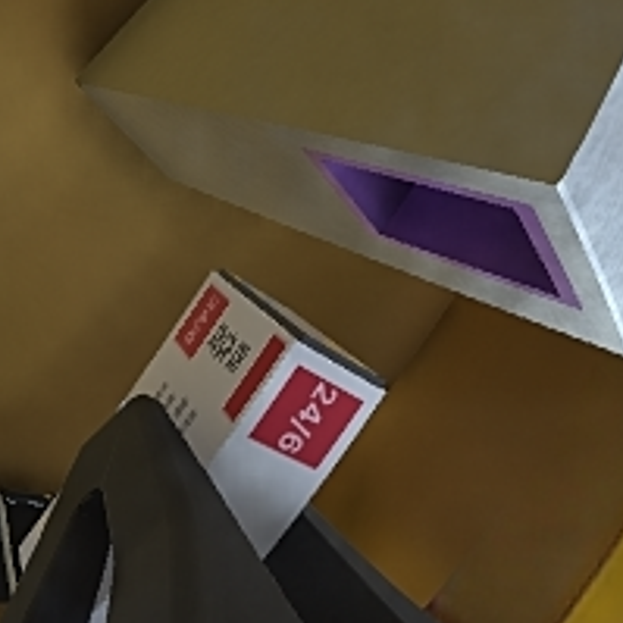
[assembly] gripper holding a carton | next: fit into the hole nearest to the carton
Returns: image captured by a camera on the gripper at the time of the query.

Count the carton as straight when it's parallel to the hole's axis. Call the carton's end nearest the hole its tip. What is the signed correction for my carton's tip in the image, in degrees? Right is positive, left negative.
4°
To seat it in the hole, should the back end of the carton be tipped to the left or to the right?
left
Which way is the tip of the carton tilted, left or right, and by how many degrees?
Left, 4 degrees
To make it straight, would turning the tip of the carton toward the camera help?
No
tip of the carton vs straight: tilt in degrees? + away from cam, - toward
-11°
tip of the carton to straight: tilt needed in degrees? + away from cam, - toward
+11°
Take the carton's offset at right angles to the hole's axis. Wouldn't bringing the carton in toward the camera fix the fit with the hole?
Yes
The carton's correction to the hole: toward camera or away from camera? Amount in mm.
Toward camera, 10 mm.
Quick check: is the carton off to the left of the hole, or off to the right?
It's off to the left.
